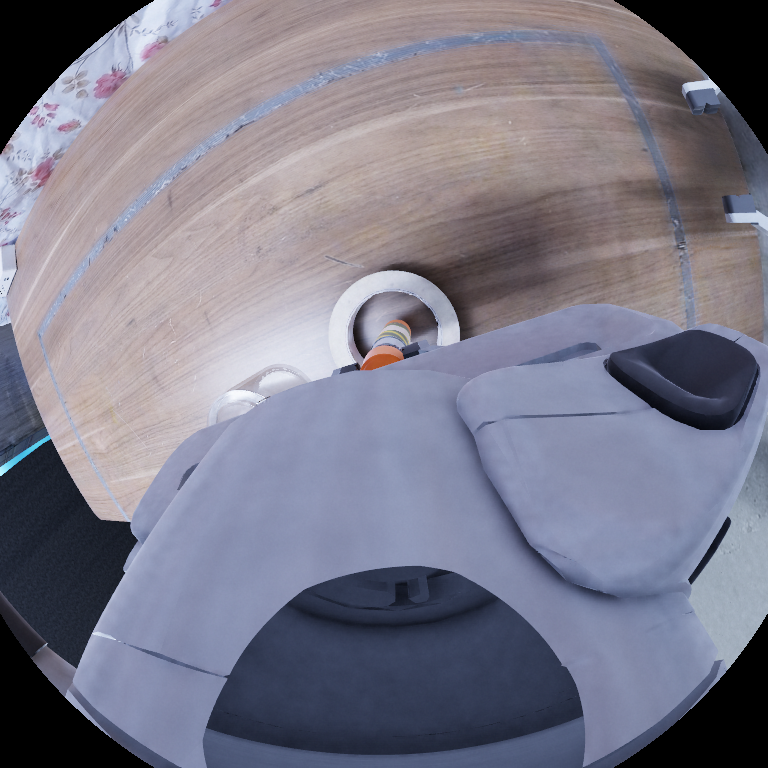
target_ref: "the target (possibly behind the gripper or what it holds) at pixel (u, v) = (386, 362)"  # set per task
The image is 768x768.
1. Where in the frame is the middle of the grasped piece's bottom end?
(385, 367)
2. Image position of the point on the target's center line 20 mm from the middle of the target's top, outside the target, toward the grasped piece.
(383, 372)
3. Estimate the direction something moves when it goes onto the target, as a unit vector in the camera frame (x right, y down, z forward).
[0.10, -0.34, 0.93]
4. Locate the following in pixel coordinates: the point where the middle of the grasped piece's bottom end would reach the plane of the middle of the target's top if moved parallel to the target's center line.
(386, 362)
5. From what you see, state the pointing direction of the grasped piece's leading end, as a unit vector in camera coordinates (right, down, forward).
[0.03, -0.30, 0.95]
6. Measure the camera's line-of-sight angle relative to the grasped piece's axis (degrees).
14 deg
